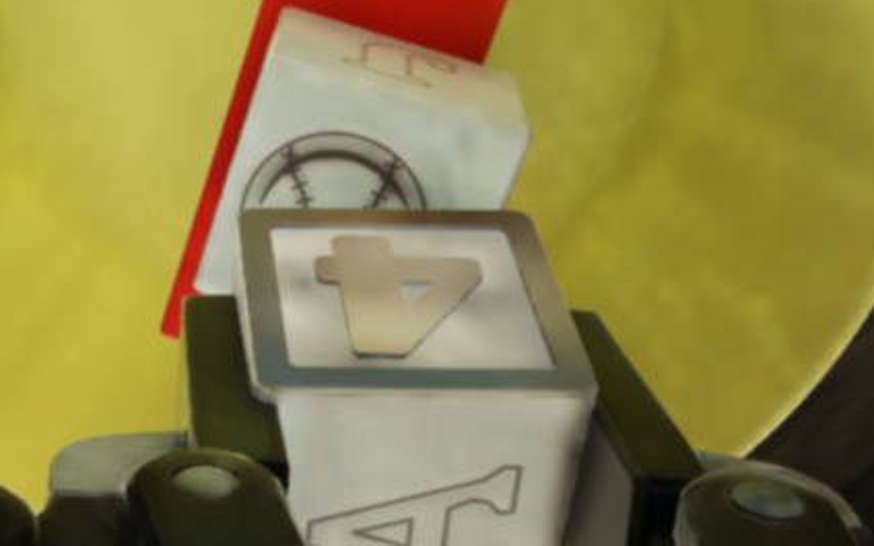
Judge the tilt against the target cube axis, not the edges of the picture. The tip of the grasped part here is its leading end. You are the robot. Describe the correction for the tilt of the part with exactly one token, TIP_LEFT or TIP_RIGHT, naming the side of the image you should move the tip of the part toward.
TIP_RIGHT

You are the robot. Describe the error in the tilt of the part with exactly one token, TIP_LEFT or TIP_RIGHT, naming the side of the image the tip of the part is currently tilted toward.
TIP_LEFT

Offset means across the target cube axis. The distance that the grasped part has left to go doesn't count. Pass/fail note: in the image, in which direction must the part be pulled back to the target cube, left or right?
Left

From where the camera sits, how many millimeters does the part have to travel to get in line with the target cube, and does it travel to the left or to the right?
2.3 mm, to the left

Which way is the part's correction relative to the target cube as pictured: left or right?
Left

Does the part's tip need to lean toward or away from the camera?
It needs to lean away from the camera.

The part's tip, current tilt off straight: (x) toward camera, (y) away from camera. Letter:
x

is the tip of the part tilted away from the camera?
no

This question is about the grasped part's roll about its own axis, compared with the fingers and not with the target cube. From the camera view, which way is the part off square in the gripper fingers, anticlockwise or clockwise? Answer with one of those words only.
anticlockwise

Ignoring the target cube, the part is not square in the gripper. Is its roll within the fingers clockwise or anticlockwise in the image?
Anticlockwise

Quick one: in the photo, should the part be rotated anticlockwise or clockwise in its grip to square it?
It should be rotated clockwise in its grip.

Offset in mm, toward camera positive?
-7.5 mm

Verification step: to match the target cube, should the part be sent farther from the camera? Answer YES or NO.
NO

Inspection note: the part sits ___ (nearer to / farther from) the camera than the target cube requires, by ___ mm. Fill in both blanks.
Farther from, 7.5 mm

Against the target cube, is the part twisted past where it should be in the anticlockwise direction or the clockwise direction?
anticlockwise
